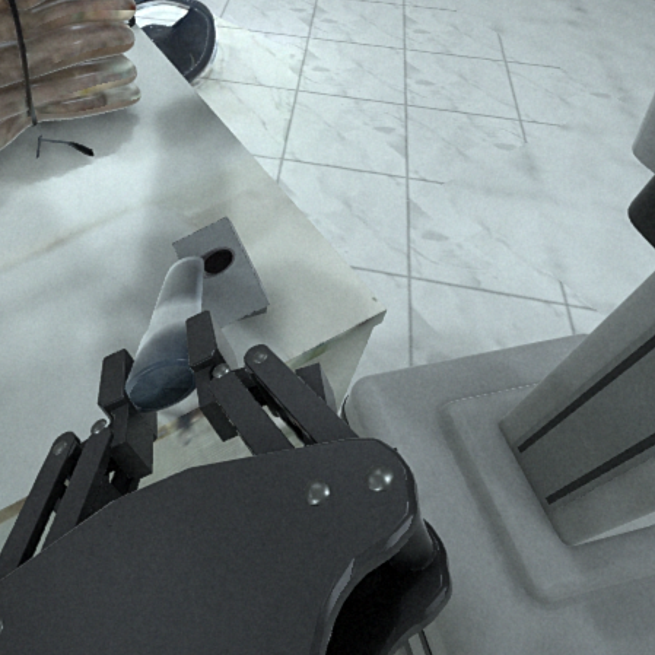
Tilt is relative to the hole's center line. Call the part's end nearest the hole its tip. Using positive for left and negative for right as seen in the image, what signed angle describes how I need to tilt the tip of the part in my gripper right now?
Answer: -5°

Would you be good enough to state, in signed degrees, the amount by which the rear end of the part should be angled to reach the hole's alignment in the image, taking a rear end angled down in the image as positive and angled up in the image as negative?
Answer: -11°

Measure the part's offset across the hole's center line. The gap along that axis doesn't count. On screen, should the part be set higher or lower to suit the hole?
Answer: higher

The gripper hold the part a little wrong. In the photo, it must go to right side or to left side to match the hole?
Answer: Right side

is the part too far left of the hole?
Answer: yes

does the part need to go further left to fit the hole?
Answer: no
